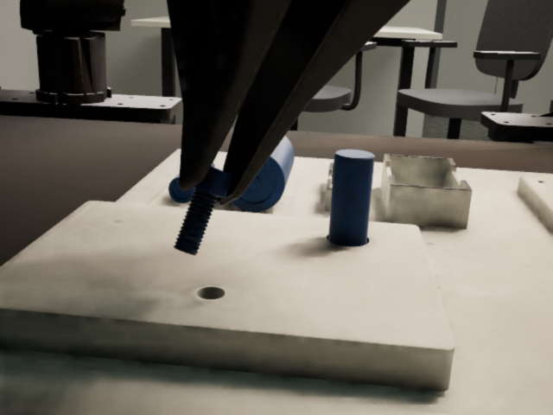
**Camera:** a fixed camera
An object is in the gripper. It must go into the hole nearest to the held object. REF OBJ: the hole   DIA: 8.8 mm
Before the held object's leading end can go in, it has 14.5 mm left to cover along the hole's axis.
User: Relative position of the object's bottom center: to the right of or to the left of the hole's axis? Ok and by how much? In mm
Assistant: 8.2 mm left
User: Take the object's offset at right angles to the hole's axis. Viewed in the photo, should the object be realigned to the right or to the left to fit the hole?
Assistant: Right
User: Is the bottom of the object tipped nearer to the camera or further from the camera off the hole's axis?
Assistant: Nearer
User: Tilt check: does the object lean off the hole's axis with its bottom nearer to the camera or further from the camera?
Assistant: Nearer
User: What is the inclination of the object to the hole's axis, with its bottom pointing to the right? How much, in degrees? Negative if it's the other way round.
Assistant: -19.8
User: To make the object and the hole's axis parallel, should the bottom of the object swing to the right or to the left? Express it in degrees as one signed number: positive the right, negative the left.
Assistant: 19.8
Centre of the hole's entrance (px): (210, 292)
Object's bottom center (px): (185, 251)
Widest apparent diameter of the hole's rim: 28 px
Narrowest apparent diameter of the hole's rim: 12 px
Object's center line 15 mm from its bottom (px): (201, 206)
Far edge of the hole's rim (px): (210, 286)
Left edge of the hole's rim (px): (197, 293)
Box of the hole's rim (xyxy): [197, 286, 224, 299]
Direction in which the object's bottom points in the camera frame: [-0.34, 0.94, 0.00]
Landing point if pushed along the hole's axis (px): (185, 292)
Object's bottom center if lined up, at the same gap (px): (211, 251)
